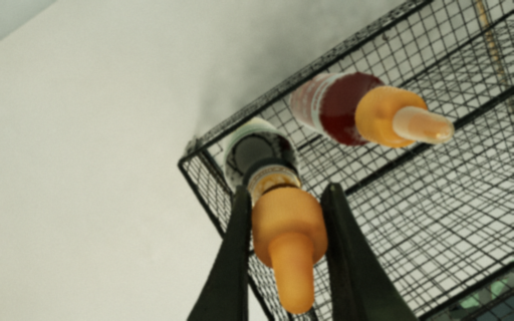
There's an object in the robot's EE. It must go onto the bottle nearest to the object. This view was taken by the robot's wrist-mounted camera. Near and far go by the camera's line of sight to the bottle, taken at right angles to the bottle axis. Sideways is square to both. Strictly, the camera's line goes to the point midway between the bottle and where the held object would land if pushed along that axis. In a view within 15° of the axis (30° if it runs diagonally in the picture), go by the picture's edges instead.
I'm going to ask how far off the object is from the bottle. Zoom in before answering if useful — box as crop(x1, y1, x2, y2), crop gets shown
crop(210, 131, 400, 321)
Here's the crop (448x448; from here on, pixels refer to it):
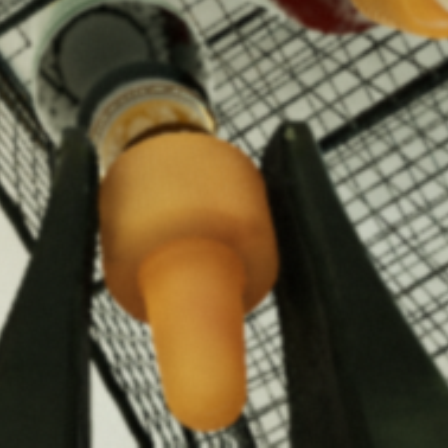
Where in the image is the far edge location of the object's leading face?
(212, 254)
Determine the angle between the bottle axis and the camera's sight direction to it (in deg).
28
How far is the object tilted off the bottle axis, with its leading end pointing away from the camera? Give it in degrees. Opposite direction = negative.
-9
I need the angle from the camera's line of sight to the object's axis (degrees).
41
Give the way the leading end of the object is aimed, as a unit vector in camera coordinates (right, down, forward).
[0.01, -0.49, 0.87]
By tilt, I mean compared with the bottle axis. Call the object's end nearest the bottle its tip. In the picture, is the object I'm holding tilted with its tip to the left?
No
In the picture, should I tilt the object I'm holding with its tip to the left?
Yes
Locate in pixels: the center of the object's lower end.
(181, 199)
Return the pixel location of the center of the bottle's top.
(172, 179)
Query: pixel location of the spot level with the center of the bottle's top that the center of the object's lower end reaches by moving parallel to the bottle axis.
(170, 178)
